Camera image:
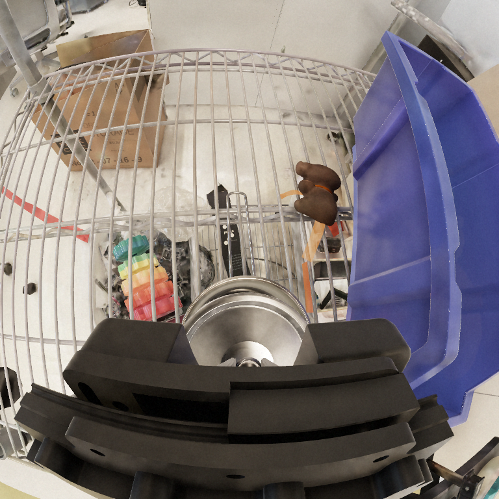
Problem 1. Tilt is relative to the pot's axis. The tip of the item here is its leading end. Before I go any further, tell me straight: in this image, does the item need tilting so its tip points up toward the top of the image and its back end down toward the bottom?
No

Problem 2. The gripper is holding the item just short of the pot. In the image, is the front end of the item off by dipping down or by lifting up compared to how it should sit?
up

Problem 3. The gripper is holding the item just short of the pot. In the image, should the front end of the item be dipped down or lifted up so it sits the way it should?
down

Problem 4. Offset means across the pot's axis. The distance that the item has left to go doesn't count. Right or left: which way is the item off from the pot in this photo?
It's off to the left.

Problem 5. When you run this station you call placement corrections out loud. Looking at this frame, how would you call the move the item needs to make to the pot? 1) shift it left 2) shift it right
2

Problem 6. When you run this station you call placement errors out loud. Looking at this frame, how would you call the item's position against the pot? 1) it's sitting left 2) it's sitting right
1

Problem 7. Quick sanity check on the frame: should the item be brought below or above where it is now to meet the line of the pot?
Above

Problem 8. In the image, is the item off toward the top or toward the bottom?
Bottom

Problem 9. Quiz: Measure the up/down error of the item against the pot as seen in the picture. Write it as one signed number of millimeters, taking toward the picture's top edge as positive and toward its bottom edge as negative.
-13.3 mm
